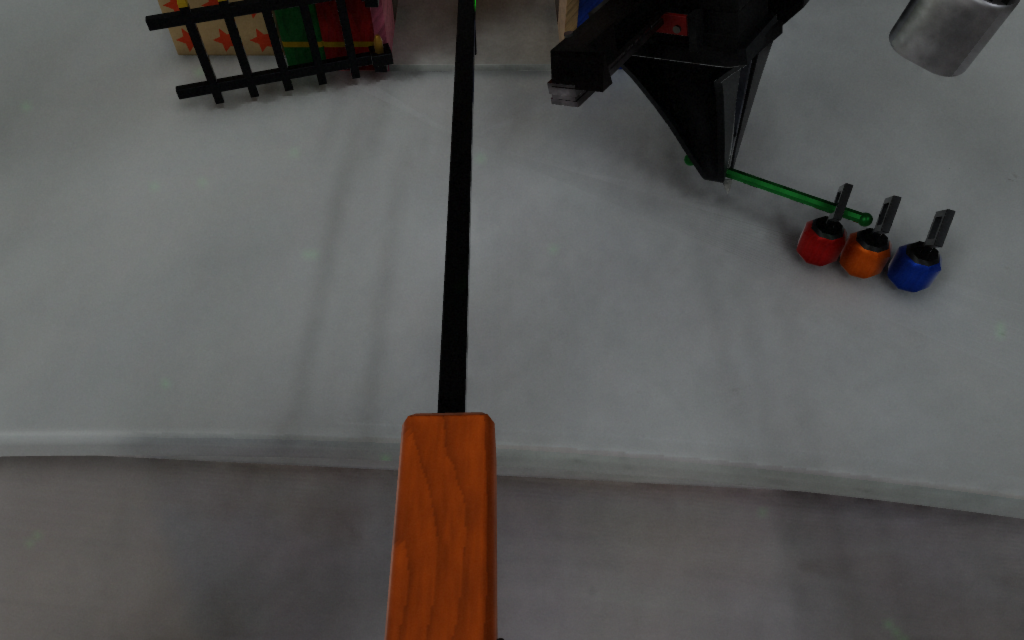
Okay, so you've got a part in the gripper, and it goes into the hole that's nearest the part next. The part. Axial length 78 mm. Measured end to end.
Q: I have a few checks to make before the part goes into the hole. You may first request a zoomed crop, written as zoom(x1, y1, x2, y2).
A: zoom(780, 160, 920, 300)
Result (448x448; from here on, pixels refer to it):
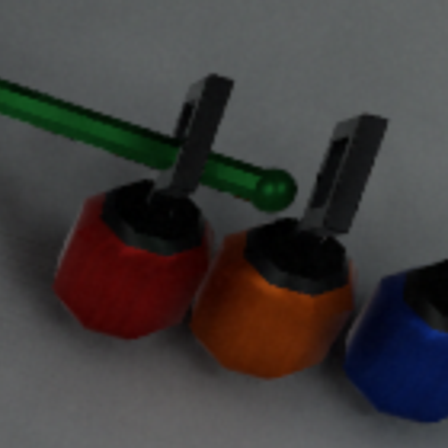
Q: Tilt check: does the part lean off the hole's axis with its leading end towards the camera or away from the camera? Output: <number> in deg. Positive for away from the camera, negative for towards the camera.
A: -13.4
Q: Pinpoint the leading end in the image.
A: x=295, y=198
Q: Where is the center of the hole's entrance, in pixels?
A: x=329, y=173
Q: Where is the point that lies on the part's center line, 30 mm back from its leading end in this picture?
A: x=48, y=113
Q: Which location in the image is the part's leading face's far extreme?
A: x=296, y=199
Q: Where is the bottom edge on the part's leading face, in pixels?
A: x=286, y=217
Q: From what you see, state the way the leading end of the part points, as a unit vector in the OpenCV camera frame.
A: [0.82, 0.40, -0.41]
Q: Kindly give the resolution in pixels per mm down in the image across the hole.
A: 8.8
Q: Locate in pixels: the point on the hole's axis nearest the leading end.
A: x=306, y=167
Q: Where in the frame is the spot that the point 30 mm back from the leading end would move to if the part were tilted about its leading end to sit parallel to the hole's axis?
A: x=39, y=130
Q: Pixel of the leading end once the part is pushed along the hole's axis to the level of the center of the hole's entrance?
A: x=318, y=204
